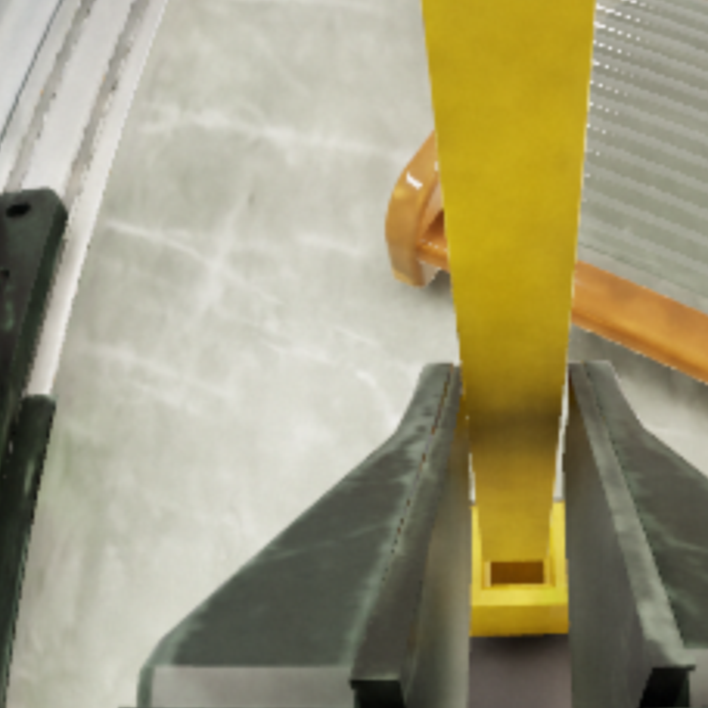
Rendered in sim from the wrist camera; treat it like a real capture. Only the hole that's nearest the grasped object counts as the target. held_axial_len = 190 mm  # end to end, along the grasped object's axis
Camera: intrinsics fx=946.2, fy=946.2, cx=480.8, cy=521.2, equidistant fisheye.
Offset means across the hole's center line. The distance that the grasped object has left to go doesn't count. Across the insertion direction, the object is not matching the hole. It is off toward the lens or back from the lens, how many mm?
Toward the lens, 2.9 mm.

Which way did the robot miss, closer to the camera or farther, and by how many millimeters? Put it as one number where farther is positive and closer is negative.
-2.9 mm
